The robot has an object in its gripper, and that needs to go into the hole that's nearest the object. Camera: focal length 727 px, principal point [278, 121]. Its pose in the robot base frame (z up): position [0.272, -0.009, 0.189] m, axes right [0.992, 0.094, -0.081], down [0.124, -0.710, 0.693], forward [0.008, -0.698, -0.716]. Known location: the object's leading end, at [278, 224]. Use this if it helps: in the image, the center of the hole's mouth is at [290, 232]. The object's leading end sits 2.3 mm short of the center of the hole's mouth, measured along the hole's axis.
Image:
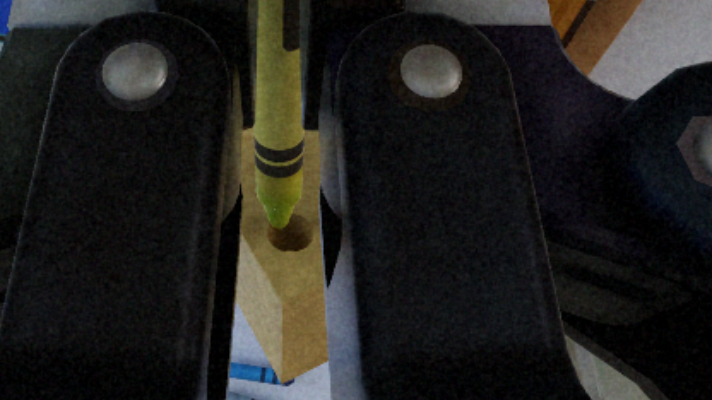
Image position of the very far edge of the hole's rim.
[290, 213]
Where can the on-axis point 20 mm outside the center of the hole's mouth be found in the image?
[292, 158]
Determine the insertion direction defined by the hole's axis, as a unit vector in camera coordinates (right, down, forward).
[0.00, 0.72, 0.70]
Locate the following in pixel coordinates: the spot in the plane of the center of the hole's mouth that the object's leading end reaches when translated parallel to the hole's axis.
[278, 232]
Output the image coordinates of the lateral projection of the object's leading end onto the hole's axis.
[290, 224]
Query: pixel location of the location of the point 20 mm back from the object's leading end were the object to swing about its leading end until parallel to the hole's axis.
[279, 148]
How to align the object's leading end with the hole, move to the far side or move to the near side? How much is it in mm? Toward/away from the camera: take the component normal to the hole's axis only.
0.1 mm to the near side
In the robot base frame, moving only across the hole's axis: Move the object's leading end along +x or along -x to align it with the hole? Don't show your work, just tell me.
+x
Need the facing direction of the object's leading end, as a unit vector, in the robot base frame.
[0.09, -1.00, -0.01]
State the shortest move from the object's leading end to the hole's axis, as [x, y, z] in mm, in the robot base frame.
[2.1, 0.2, -0.1]
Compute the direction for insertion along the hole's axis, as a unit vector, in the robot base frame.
[0.09, -1.00, 0.00]
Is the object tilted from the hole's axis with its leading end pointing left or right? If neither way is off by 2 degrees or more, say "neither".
neither
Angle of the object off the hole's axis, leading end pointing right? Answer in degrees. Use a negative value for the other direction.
0
